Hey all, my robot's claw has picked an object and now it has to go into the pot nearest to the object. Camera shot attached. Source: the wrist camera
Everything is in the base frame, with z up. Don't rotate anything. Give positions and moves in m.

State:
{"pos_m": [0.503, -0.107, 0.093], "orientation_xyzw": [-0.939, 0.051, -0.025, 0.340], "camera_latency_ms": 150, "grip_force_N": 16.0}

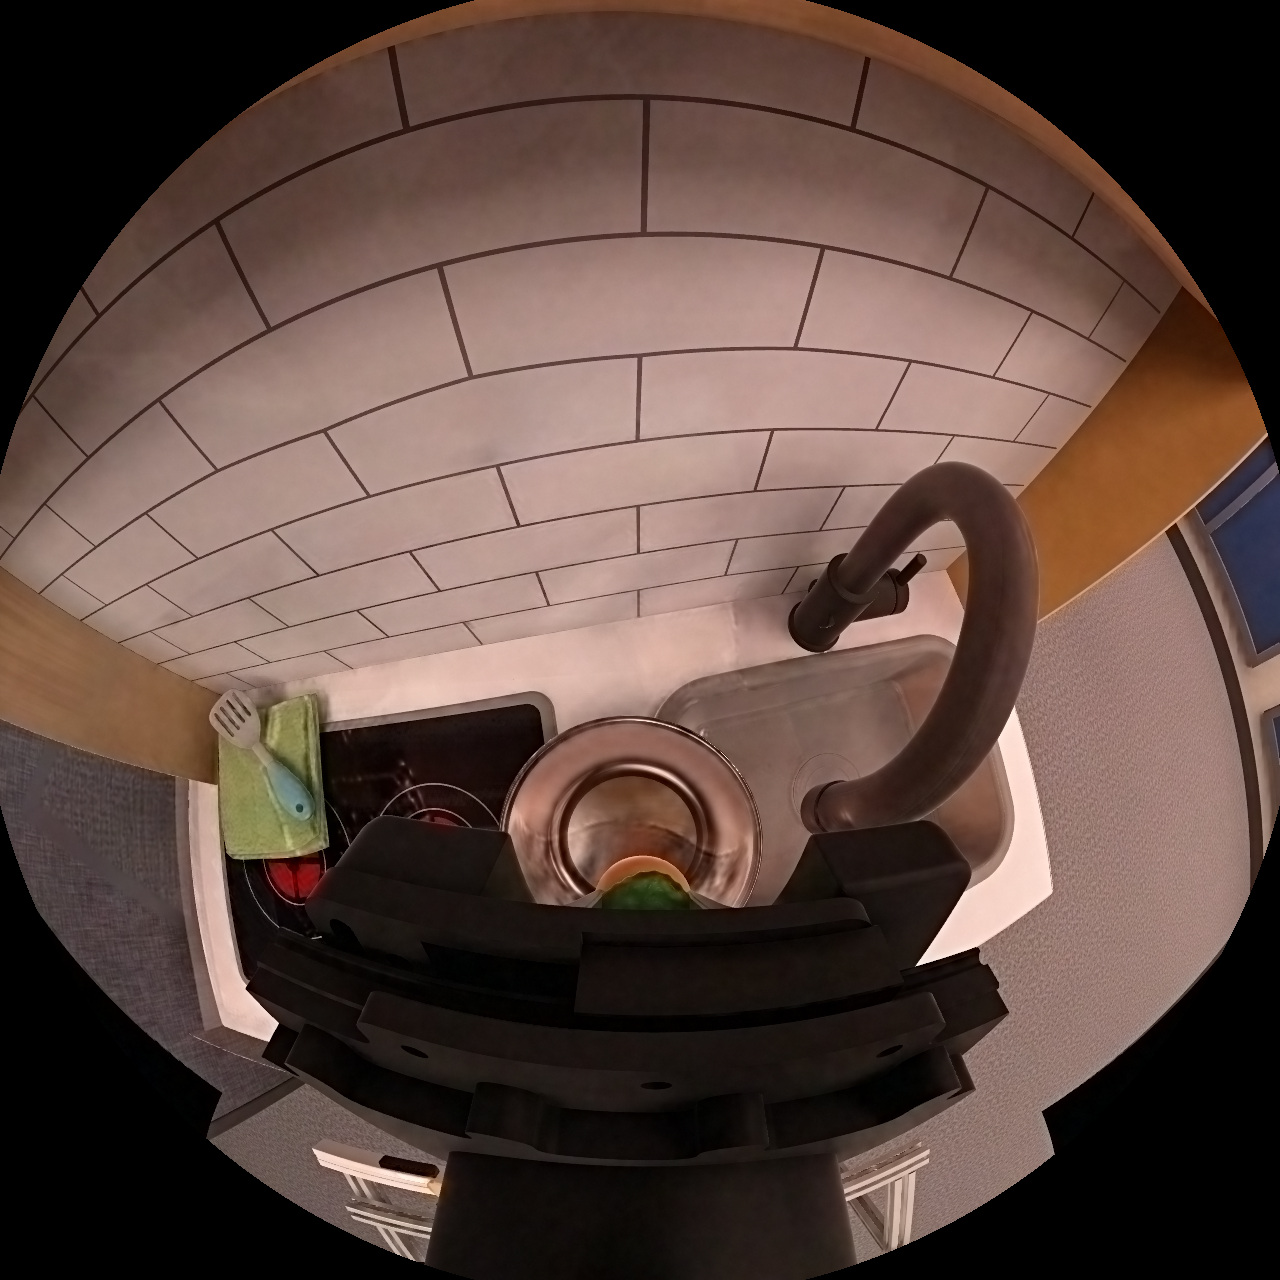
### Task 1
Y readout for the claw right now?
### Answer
-0.107 m
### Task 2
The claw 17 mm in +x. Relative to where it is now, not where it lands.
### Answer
[0.017, 0.000, 0.000]
